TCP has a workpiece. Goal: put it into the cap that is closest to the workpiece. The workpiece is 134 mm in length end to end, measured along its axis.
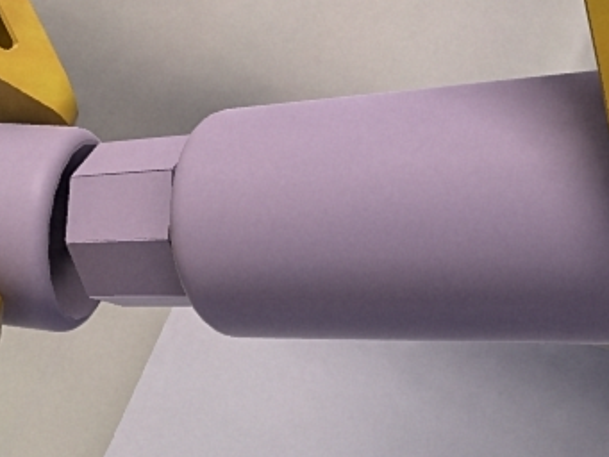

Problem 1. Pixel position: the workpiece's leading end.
(111, 225)

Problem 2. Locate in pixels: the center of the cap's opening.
(85, 231)

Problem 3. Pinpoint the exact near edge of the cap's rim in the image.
(48, 228)

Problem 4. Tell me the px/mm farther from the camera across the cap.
3.8

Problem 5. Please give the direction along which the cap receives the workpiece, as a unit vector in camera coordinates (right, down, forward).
[-0.87, -0.08, 0.48]

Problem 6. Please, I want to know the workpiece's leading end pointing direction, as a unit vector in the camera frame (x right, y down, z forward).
[-0.77, 0.04, 0.64]

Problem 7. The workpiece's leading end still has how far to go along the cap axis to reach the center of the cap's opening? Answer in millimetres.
3.7 mm

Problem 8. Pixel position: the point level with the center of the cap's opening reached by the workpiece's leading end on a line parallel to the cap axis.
(78, 222)

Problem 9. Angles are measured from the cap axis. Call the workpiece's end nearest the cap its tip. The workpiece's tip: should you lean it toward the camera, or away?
toward

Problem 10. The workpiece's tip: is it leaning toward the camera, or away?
away

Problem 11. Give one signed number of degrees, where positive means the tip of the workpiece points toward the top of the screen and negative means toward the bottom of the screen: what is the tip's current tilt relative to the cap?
-6.5

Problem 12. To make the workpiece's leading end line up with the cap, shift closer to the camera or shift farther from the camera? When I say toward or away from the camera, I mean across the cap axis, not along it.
farther

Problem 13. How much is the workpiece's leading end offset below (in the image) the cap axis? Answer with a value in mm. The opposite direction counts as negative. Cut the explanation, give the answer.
-0.9

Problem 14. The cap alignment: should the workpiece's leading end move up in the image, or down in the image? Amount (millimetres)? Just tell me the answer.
0.9 mm down
